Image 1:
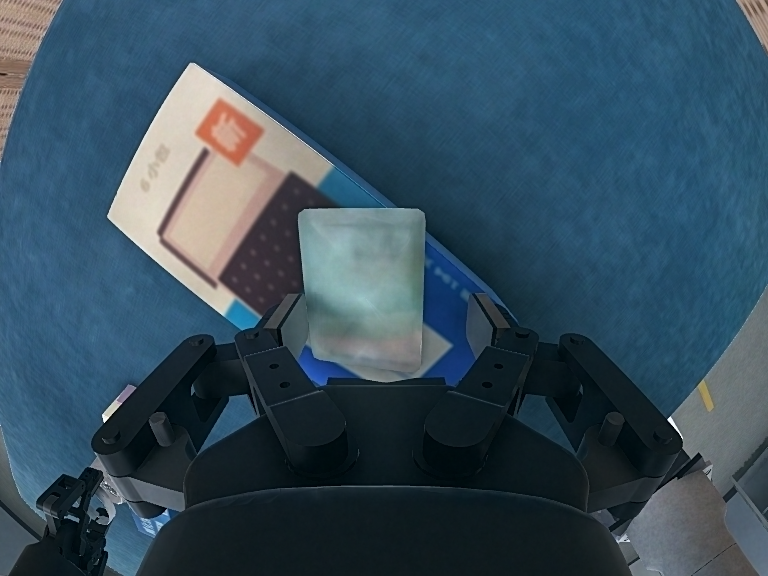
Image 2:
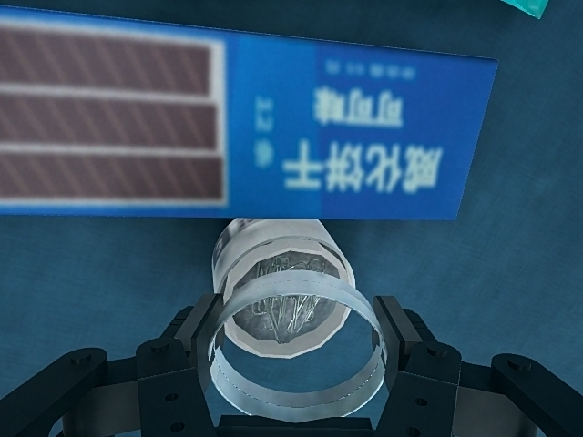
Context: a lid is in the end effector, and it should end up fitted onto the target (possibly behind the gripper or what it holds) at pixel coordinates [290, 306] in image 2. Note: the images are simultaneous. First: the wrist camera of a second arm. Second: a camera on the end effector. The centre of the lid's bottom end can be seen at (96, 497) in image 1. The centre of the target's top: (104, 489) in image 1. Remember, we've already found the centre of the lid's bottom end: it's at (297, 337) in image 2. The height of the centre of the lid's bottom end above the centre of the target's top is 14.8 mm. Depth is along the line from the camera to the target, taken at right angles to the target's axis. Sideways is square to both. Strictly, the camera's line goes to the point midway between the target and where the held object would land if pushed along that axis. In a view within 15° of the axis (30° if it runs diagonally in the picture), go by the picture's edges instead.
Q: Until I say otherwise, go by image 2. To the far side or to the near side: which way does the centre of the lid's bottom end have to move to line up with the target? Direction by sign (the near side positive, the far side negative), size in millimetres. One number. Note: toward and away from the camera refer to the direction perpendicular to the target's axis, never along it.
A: 2

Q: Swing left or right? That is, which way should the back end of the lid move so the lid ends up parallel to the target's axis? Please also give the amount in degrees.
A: 14° right

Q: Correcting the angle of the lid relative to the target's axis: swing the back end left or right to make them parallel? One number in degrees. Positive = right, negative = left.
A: 14
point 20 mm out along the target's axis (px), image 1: (96, 502)
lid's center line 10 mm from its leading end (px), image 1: (91, 502)
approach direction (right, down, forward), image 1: [-0.01, -0.35, 0.94]
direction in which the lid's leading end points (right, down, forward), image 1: [0.01, -0.12, 0.99]
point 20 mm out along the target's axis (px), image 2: (302, 340)
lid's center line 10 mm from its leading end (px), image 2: (297, 358)
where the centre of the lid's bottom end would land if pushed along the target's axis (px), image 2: (288, 312)
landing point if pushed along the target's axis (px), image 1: (102, 488)
